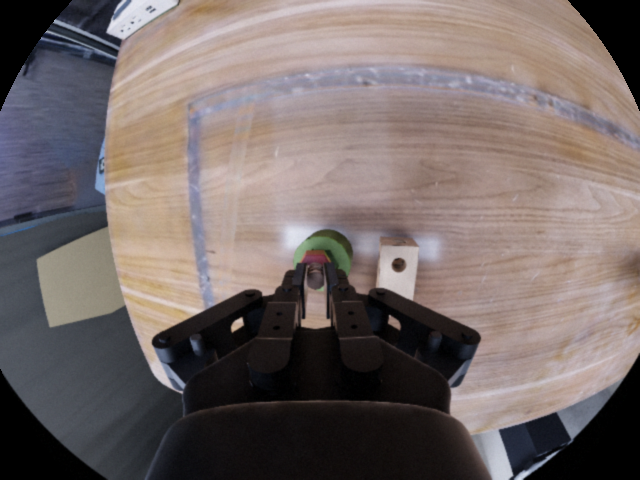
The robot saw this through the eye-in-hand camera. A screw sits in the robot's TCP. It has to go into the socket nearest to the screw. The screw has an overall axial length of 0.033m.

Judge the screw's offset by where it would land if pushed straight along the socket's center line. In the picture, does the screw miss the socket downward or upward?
It misses upward in the picture.

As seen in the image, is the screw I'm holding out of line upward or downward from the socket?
upward

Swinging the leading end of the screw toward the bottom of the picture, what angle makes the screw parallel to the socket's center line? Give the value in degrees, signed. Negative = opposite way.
0.7

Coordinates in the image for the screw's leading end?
[315, 264]

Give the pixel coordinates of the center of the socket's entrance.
[321, 264]

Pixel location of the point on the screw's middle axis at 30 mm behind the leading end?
[315, 279]

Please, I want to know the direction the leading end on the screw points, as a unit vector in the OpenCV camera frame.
[-0.02, -0.24, 0.97]

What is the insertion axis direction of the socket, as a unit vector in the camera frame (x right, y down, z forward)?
[0.20, -0.22, 0.95]

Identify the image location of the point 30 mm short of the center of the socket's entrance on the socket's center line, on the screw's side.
[312, 279]

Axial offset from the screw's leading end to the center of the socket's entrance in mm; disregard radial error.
6 mm

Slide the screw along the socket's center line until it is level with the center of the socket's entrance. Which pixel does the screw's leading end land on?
[317, 261]

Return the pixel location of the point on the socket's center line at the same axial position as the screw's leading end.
[319, 267]
